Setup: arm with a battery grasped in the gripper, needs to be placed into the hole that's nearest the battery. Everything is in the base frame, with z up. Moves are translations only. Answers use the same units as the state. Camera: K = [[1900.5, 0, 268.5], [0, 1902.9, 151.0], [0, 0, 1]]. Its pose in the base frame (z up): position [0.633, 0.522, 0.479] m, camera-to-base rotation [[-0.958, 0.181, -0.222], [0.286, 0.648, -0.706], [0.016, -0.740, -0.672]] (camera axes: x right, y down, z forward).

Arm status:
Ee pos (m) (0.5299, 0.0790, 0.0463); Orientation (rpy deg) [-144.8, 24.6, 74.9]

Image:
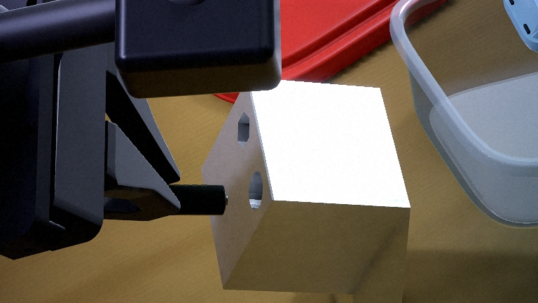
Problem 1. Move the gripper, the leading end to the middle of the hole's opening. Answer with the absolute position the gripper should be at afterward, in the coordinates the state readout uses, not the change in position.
(0.5195, 0.0769, 0.0463)
